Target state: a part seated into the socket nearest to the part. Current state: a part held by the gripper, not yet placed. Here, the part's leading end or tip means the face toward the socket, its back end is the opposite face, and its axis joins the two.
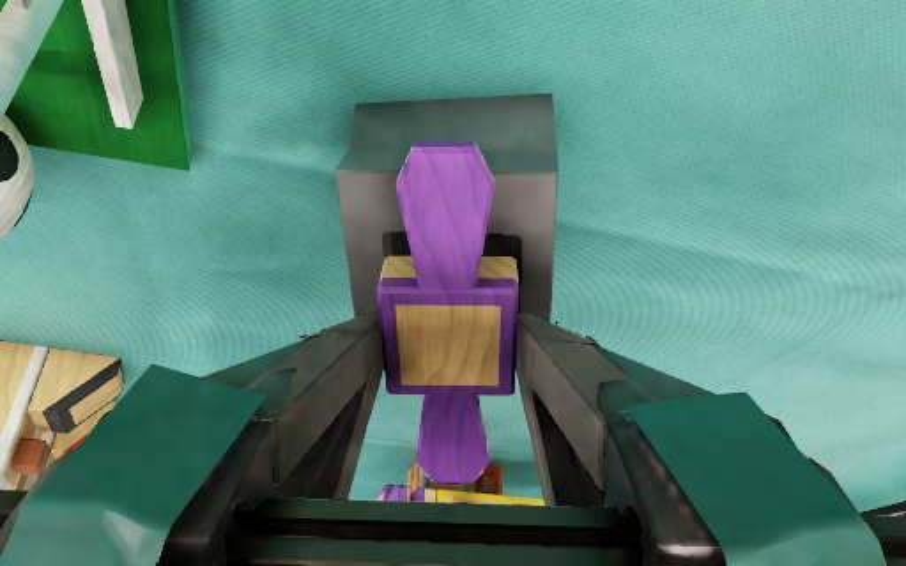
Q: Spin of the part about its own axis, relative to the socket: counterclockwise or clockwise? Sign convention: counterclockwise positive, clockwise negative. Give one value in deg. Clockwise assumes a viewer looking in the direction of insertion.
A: -1.0
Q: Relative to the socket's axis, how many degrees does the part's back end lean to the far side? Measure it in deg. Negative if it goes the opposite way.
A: 0.5
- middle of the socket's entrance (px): (453, 293)
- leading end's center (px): (451, 308)
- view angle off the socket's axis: 32.8 degrees
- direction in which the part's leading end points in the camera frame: [0.04, -0.54, 0.84]
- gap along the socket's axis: 6.9 mm
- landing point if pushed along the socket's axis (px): (454, 293)
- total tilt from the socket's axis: 4.8 degrees
